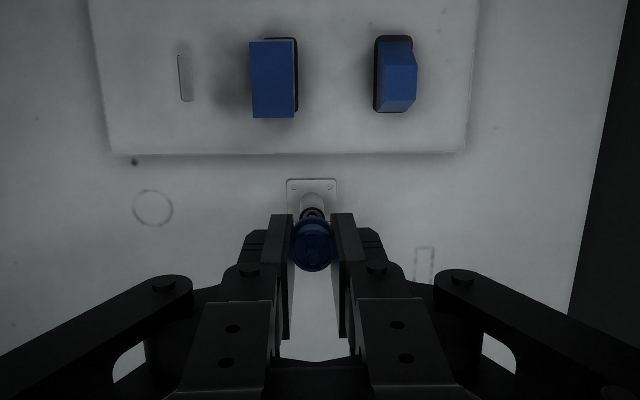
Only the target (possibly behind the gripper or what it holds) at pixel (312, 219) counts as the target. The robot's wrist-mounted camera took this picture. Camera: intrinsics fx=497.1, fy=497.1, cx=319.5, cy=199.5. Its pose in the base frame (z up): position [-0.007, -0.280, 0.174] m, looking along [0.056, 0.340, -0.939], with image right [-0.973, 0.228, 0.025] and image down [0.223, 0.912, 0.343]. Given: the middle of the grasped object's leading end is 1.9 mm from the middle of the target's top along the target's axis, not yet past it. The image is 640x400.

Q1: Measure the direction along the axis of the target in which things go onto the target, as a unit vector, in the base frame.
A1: [0.00, 0.00, -1.00]
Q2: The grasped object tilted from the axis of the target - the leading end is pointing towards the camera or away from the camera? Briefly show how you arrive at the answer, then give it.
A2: Leading end at (312, 237)
20 mm back along its center line: (312, 256)
If it were straight, that would be at (313, 265)
The difference has a component of 8.6 px towards the camera
At about 3.11 px/mm, that's 8.6 / 3.11 = 2.8 mm
Its back end leans asin(2.8 / 20) = 8° that way, so its leading end points away from the camera
=> away
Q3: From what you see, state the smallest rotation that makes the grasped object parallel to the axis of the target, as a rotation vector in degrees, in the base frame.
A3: [-8, 2, 0]
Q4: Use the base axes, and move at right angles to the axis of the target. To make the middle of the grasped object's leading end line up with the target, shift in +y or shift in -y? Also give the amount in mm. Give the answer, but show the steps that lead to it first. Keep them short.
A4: Move right ≈ 0.1 mm, along [-0.98, 0.21, 0.00]
Move away from the camera ≈ -5.3 mm, along [0.21, 0.98, 0.00]
y: 0.1 × 0.21 + -5.3 × 0.98 = -5.2 mm
=> -y, 5.2 mm
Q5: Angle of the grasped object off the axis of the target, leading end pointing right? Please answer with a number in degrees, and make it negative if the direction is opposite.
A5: 0
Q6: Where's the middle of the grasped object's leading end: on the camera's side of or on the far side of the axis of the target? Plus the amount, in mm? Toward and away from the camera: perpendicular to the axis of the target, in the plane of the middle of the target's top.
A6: far side, 5.3 mm
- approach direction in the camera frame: [-0.02, -0.34, 0.94]
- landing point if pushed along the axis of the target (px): (312, 234)
